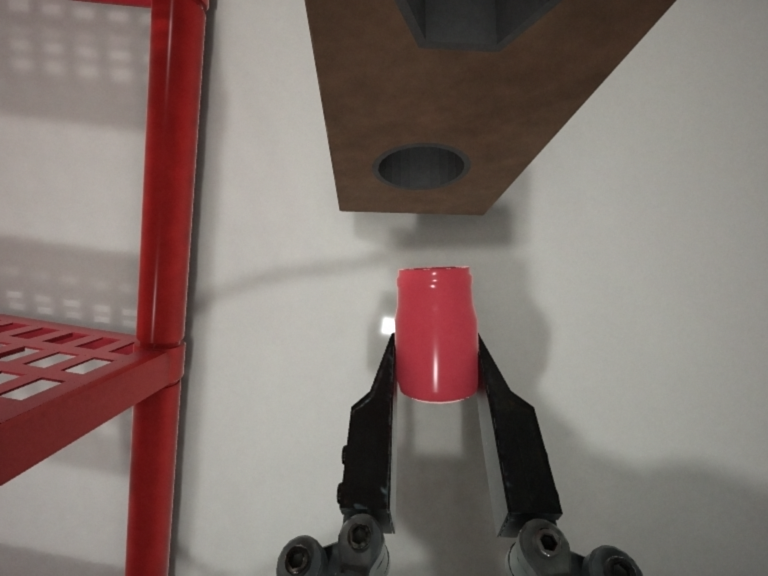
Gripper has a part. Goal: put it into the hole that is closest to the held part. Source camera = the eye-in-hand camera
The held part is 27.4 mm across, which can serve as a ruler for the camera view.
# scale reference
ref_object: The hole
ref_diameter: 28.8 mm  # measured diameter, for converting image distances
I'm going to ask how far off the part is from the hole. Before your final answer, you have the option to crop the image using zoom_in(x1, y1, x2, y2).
zoom_in(210, 0, 660, 450)
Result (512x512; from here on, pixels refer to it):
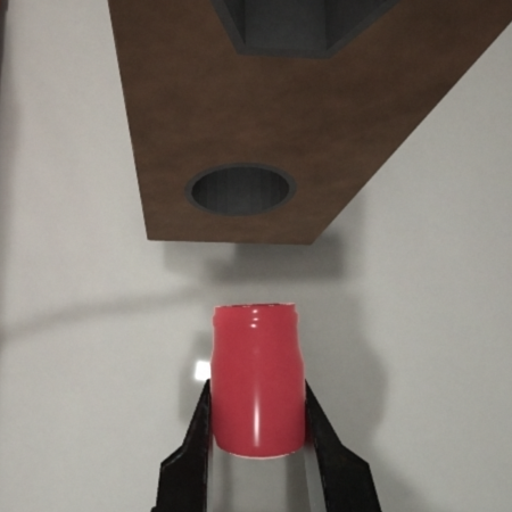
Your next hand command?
Tilt the part's rear end 14° nearer to the camera, pivoting on its leading end. Move the part 4 mm to the left and 3 mm nearer to the camera. Then push it straight in.
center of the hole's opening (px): [239, 192]
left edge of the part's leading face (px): [213, 306]
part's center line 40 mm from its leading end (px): [259, 439]
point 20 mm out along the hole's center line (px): [240, 257]
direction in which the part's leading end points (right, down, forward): [-0.05, -1.00, -0.08]
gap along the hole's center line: 34 mm
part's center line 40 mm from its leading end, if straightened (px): [256, 446]
